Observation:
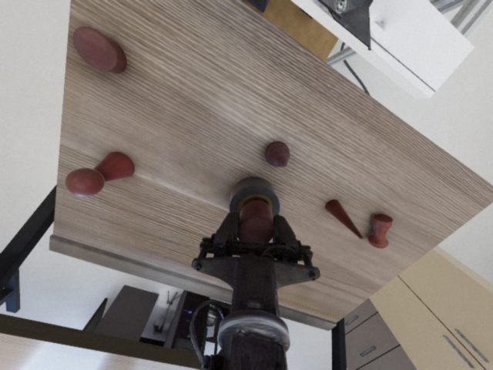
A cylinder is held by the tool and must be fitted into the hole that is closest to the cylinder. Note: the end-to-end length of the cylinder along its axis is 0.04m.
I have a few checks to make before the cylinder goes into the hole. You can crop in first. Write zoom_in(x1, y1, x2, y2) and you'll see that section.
zoom_in(200, 170, 300, 270)
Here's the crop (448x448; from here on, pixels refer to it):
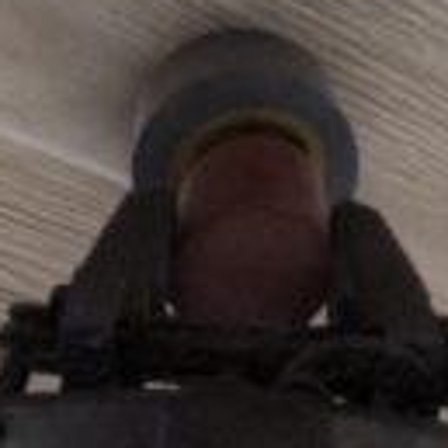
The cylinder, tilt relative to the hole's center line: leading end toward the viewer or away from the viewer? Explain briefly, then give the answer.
Leading end at (250, 197)
30 mm back along its center line: (250, 255)
If it were straight, that would be at (260, 268)
The difference has a component of 12.8 px toward the viewer
At about 3.23 px/mm, that's 12.8 / 3.23 = 4.0 mm
Its back end leans asin(4.0 / 30) = 8° that way, so its leading end points away from the viewer
Final answer: Away
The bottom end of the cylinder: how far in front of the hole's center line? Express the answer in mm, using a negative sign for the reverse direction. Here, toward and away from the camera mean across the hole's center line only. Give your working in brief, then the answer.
Leading end at (250, 197), hole at (245, 175)
Gap along the axis ≈ 18.2 mm
Pushed straight in, it lands at (246, 162)
Its miss has a component of 12.6 px toward the viewer
Scale that way ≈ 2.77 px/mm
Offset = 12.6 / 2.77 = 4.5 mm
Final answer: 4.5
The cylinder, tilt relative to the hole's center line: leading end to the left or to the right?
Right
